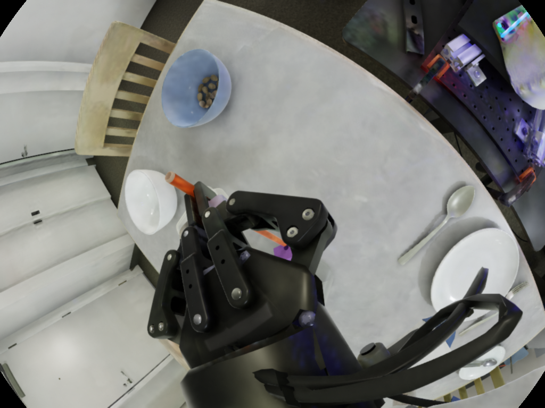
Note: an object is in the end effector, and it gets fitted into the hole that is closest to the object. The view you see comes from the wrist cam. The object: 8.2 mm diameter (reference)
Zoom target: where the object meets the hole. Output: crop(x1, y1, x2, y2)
crop(250, 190, 350, 290)
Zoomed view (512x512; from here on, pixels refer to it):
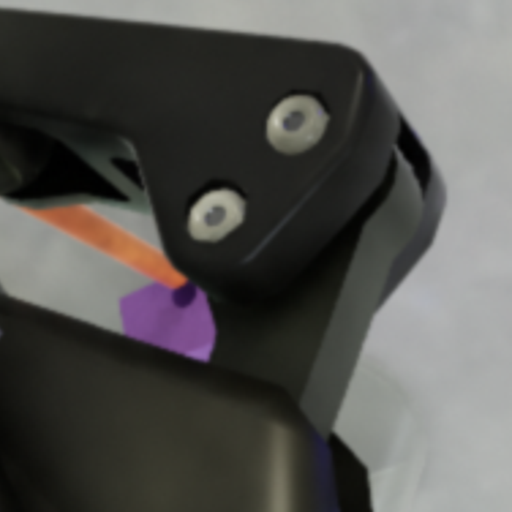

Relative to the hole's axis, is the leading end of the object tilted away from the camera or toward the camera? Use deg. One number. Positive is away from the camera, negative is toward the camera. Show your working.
If it were straight, the object would be seen about 39° from end-on
It's seen about 23° from end-on
Its rear end leans 39 - 23 = 16° toward the camera, so its leading end points away from the camera
Answer: 16

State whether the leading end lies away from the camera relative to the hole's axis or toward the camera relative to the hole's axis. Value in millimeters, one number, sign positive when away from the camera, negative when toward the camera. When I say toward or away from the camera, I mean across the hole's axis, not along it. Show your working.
Leading end at (175, 275), hole at (184, 293)
Gap along the axis ≈ 10.6 mm
Pushed straight in, it lands at (194, 286)
Its miss has a component of 4.8 px toward the camera
Scale that way ≈ 2.56 px/mm
Offset = 4.8 / 2.56 = 1.9 mm
Answer: -1.9
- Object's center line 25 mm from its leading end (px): (145, 258)
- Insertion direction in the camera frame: [0.58, 0.45, 0.68]
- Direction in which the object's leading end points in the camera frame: [0.39, 0.35, 0.85]
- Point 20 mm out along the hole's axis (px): (147, 272)
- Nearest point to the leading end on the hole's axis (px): (165, 282)
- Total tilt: 16°
